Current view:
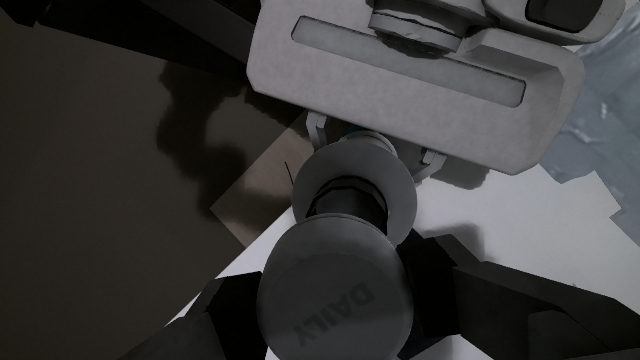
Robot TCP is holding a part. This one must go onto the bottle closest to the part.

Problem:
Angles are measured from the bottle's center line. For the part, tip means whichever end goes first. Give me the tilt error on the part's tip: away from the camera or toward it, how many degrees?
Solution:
Away from the camera, 5°

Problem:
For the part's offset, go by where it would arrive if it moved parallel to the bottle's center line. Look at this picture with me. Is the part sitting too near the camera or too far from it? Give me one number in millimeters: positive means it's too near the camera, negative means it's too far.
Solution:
-3 mm

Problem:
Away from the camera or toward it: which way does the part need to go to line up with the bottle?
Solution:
toward

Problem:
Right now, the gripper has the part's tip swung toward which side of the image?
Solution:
Left

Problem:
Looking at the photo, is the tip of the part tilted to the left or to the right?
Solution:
To the left.

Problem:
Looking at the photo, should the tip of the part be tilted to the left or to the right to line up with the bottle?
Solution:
To the right.

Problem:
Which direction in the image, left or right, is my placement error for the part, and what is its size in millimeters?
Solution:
Right, 1 mm

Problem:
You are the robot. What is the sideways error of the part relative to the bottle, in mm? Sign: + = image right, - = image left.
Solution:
+1 mm
